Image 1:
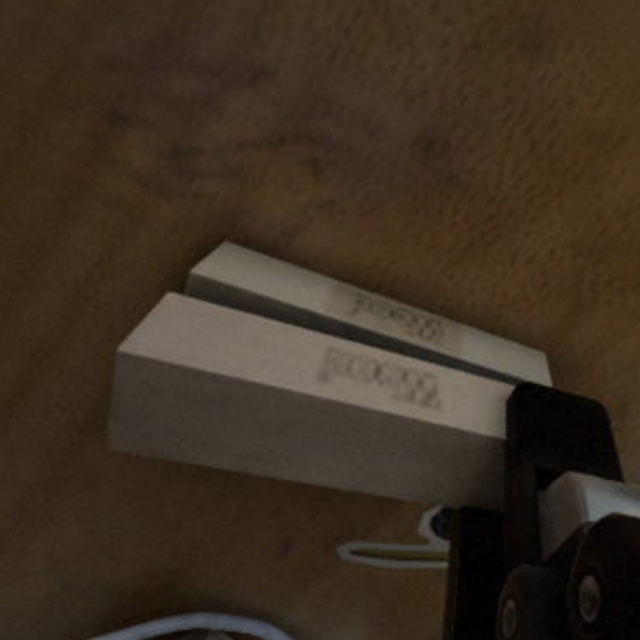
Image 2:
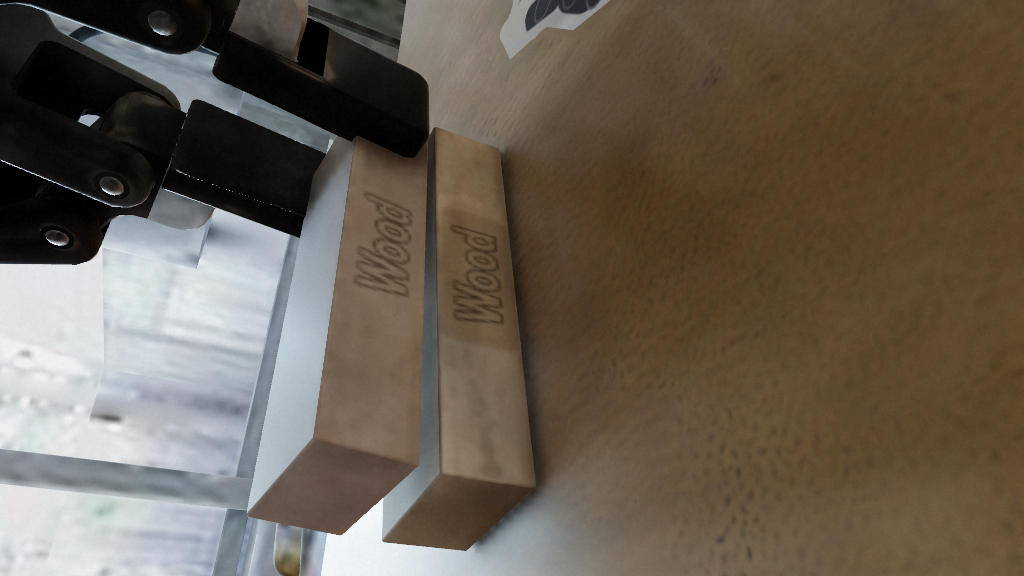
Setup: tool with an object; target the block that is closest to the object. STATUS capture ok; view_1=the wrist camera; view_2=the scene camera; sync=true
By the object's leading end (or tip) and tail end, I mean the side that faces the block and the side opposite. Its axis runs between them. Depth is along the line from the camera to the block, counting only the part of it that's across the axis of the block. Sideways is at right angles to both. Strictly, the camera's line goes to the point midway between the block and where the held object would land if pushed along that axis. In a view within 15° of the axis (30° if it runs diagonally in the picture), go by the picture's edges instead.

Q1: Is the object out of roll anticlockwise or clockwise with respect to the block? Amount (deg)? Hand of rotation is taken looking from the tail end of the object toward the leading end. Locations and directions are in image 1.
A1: 1.1° anticlockwise

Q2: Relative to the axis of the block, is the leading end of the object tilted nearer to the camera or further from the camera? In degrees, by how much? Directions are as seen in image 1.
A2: 8.1° nearer
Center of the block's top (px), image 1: (373, 381)
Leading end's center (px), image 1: (372, 391)
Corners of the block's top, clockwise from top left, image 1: (186, 267), (556, 387), (509, 464), (158, 374)
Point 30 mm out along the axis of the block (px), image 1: (338, 499)
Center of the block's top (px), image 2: (410, 308)
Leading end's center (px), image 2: (391, 303)
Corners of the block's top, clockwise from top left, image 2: (434, 122), (442, 474), (379, 546), (392, 209)
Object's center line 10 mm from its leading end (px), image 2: (338, 283)
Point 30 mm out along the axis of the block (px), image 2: (233, 266)
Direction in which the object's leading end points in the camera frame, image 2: [0.83, 0.34, 0.45]
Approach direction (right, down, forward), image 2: [0.89, 0.23, 0.39]
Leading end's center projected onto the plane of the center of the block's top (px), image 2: (410, 307)
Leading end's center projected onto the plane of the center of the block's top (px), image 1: (375, 381)

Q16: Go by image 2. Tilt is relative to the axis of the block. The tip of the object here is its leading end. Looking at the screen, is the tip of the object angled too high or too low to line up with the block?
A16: Too low
